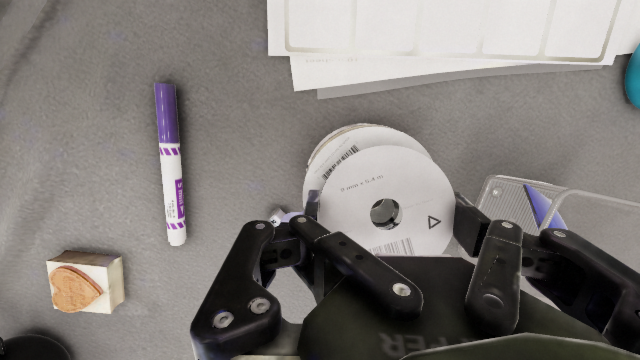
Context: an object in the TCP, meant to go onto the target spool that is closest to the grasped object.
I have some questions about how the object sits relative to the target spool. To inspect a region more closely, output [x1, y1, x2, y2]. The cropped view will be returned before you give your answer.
[250, 30, 540, 320]
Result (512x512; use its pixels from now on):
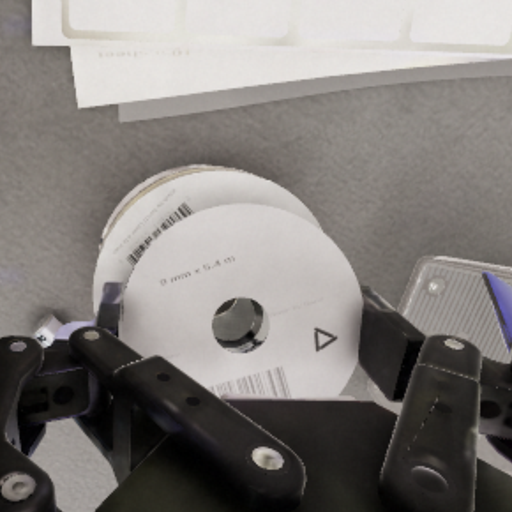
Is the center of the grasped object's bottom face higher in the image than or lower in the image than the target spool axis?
lower
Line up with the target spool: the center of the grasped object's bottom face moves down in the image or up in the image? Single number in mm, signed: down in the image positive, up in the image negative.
-4.0
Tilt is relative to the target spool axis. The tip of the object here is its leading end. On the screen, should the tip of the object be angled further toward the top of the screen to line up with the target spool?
Yes
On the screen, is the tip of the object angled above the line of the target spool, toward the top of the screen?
No
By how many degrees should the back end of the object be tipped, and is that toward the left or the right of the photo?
4.0°, toward the right.
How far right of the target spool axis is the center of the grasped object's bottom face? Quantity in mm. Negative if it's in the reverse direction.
3.1
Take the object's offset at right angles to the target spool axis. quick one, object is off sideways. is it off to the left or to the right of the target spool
to the right
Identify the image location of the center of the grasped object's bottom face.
(228, 315)
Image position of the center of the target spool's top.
(214, 294)
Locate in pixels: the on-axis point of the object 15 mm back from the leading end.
(237, 324)
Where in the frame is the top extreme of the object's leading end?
(232, 207)
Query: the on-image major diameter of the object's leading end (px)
216 px
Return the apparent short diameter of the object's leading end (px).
209 px
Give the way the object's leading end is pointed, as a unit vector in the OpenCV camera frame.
[0.04, -0.10, 0.99]
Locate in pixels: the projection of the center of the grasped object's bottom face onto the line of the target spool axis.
(221, 305)
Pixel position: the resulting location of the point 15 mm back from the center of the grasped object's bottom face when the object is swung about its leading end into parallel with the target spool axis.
(240, 331)
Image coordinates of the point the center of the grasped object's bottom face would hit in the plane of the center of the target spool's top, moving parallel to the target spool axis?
(220, 303)
